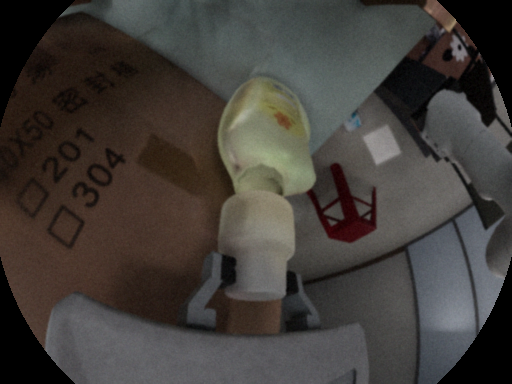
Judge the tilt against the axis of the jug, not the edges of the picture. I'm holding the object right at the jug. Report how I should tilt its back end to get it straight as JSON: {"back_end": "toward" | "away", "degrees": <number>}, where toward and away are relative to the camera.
{"back_end": "away", "degrees": 4}
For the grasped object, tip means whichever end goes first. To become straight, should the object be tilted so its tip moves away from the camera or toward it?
It should be tilted so its tip moves toward the camera.
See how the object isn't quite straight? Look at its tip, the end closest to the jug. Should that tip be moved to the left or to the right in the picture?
Right
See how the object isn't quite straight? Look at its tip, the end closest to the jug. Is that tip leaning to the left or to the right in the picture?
Left
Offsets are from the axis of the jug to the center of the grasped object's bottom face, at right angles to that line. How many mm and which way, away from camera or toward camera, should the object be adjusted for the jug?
19 mm away from the camera.
